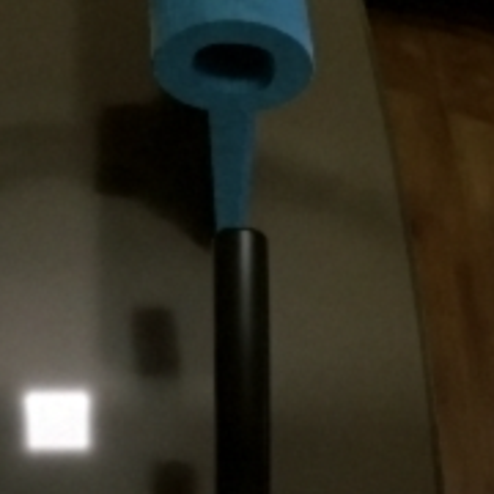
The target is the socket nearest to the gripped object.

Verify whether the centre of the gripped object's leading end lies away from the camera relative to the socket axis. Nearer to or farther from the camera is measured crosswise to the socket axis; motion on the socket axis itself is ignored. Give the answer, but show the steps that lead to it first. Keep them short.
Leading end at [239, 233], socket at [233, 68]
Gap along the axis ≈ 26.2 mm
Pushed straight in, it lands at [231, 107]
Its miss has a component of 38.6 px away from the camera
Scale that way ≈ 3.99 px/mm
Offset = 38.6 / 3.99 = 9.7 mm
Answer: yes

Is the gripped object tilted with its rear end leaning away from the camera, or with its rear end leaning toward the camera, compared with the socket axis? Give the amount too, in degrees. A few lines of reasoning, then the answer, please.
Leading end at [239, 233]
30 mm back along its center line: [242, 419]
If it were straight, that would be at [246, 410]
The difference has a component of 11.6 px away from the camera
At about 2.76 px/mm, that's 11.6 / 2.76 = 4.2 mm
Its rear end leans asin(4.2 / 30) = 8° that way, so its leading end points toward the camera
Answer: 8° away

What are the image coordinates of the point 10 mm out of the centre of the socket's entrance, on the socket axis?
[237, 114]
